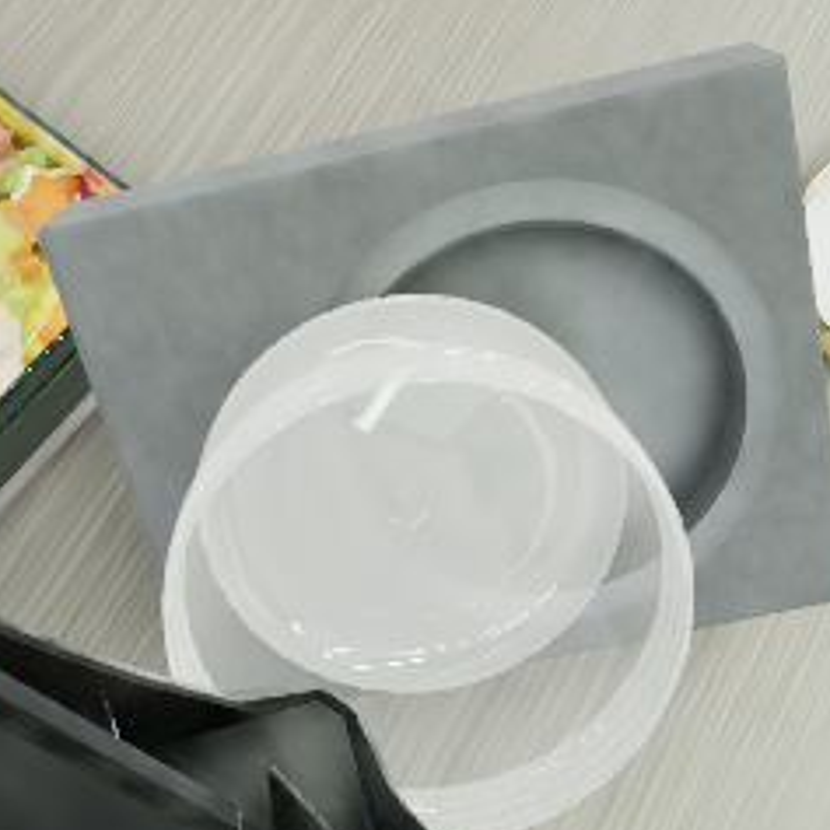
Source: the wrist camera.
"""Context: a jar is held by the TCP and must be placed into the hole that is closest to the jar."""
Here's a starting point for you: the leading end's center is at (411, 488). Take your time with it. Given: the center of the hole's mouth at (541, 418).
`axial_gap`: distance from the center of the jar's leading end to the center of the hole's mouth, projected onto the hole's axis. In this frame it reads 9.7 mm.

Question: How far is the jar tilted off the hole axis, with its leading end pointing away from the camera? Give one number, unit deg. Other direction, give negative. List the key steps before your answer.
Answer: If it were straight, the jar would be seen about 28° from end-on
It's seen about 24° from end-on
Its rear end leans 28 - 24 = 4° toward the camera, so its leading end points away from the camera
So: 4
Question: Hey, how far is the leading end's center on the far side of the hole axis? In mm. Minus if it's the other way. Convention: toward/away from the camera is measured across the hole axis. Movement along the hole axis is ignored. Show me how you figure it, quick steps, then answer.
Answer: Leading end at (411, 488), hole at (541, 418)
Gap along the axis ≈ 9.7 mm
Pushed straight in, it lands at (411, 465)
Its miss has a component of 31.3 px away from the camera
Scale that way ≈ 4.45 px/mm
Offset = 31.3 / 4.45 = 7.0 mm
So: 7.0
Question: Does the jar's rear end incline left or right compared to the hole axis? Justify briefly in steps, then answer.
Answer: Leading end at (411, 488)
50 mm back along its center line: (431, 620)
If it were straight, that would be at (411, 640)
The difference has a component of 22.2 px right
At about 6.44 px/mm, that's 22.2 / 6.44 = 3.4 mm
Its rear end leans asin(3.4 / 50) = 4° that way, so its leading end points left
So: right
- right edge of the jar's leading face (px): (602, 459)
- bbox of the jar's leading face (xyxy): [217, 302, 602, 657]
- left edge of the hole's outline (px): (339, 442)
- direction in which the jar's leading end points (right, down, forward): [-0.07, -0.27, 0.96]
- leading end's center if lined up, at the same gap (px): (547, 439)
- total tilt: 5 degrees
